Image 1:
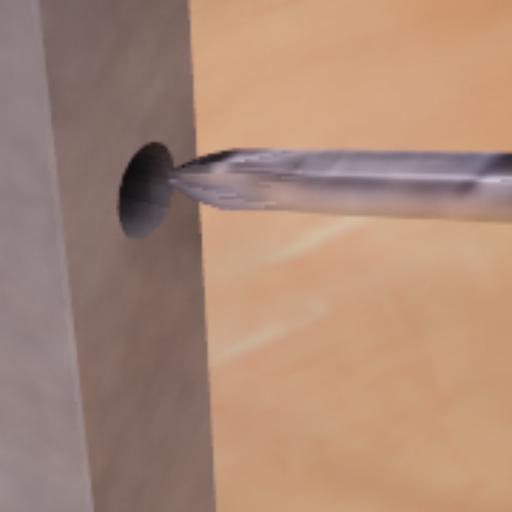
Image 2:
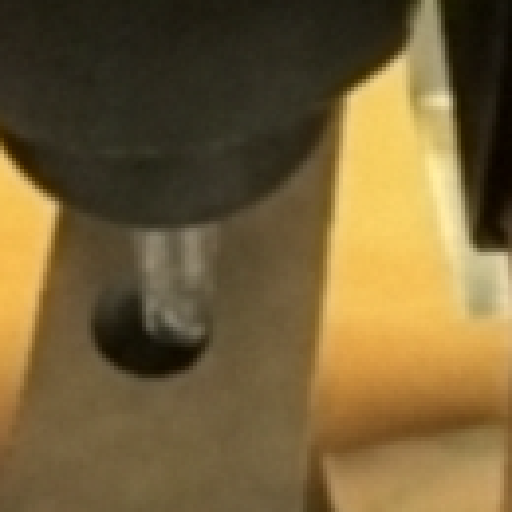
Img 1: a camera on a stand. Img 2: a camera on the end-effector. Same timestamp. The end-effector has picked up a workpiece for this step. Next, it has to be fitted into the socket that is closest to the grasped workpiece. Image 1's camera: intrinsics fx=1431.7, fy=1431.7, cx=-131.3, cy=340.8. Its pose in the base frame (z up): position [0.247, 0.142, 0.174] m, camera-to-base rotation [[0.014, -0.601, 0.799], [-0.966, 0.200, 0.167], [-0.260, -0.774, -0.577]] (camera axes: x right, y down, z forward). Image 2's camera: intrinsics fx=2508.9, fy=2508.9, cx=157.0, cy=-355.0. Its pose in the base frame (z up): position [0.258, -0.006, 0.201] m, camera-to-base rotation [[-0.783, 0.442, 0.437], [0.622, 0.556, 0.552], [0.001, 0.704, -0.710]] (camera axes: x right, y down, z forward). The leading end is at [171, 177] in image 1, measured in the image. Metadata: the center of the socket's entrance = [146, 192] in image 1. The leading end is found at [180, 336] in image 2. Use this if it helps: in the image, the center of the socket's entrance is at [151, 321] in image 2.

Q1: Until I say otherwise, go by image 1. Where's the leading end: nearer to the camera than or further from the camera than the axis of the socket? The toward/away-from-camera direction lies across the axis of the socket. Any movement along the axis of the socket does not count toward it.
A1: nearer

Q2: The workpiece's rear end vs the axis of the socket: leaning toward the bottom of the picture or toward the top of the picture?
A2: up

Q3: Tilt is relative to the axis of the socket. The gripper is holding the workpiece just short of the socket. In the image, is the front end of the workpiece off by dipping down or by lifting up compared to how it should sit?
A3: down
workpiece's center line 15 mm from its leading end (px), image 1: [319, 182]
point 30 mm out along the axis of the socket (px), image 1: [438, 256]
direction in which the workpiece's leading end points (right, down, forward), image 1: [-0.73, -0.11, 0.67]
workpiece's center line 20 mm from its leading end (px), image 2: [174, 223]
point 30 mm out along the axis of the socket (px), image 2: [175, 106]
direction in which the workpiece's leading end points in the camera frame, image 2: [0.03, 0.62, 0.78]
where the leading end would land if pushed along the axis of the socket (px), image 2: [176, 368]
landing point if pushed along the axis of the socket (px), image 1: [129, 168]

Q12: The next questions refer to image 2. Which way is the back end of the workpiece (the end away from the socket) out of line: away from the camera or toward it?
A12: Toward it
